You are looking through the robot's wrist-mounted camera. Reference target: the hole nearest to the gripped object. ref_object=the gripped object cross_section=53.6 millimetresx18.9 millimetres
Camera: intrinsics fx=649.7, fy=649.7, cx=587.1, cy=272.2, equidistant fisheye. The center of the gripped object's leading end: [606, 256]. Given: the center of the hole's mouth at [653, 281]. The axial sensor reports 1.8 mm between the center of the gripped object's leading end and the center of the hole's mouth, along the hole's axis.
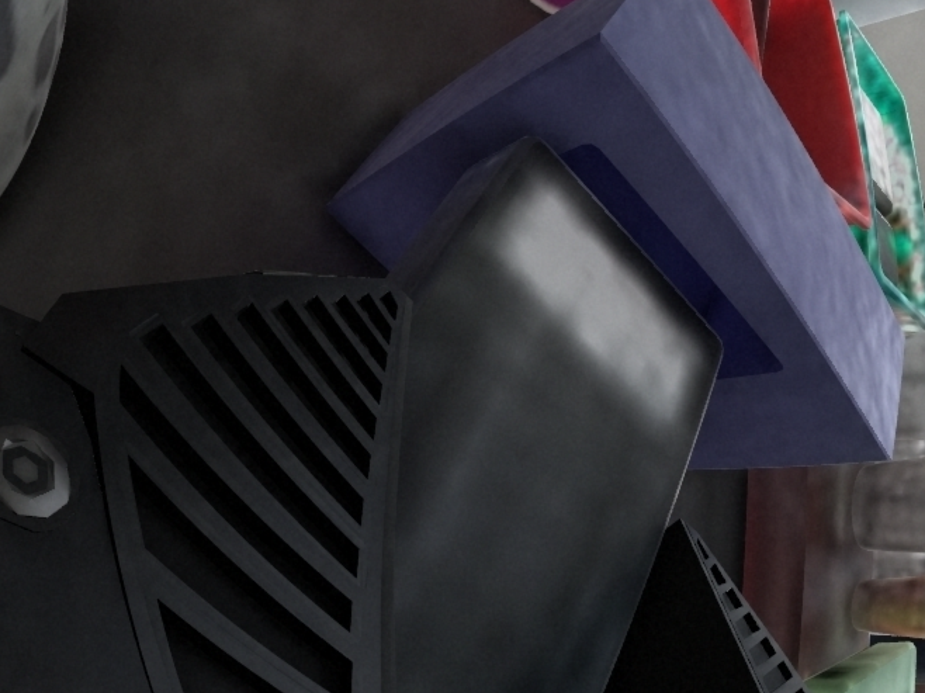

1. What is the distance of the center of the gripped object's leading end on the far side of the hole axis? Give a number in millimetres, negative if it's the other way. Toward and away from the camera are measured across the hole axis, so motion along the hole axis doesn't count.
-3.6
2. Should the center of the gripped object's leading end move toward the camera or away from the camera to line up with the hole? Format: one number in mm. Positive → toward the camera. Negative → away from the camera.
-3.6
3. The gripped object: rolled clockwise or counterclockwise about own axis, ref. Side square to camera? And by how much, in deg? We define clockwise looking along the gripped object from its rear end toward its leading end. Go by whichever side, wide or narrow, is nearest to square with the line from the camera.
Clockwise, 34°
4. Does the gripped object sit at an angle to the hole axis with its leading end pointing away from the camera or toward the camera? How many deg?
Away, 1°
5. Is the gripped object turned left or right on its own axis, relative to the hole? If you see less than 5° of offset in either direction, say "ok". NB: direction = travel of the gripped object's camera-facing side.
ok
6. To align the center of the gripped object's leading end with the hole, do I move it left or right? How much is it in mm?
Right, 9.4 mm
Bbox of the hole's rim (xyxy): [508, 147, 777, 382]
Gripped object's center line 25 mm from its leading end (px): [549, 371]
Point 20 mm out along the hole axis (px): [616, 372]
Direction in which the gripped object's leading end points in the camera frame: [0.36, -0.71, 0.60]
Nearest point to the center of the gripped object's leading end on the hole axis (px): [650, 289]
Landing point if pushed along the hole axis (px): [609, 248]
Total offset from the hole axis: 10.1 mm
